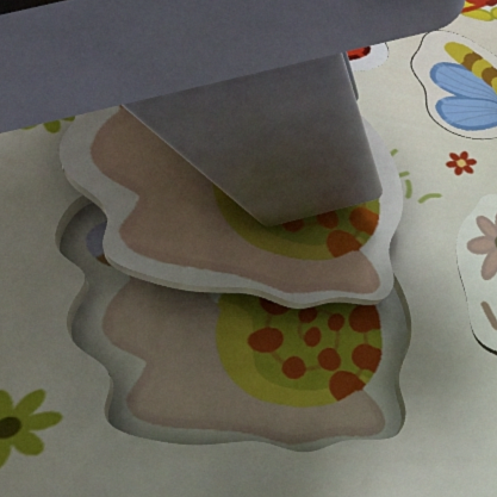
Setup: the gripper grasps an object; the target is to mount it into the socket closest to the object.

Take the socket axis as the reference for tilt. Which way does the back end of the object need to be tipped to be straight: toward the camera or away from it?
The back end needs to be tipped away from the camera.

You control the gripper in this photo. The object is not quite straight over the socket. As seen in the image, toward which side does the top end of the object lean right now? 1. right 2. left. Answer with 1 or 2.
1

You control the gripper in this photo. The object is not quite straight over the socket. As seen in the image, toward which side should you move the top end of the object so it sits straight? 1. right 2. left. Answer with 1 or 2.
2

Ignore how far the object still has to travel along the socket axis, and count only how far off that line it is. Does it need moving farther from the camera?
No.

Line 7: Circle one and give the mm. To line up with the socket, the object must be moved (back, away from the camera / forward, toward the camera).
Forward, toward the camera, 23.2 mm

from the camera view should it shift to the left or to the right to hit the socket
to the right

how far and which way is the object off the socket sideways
1.1 mm left

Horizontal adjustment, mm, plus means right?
1.1 mm
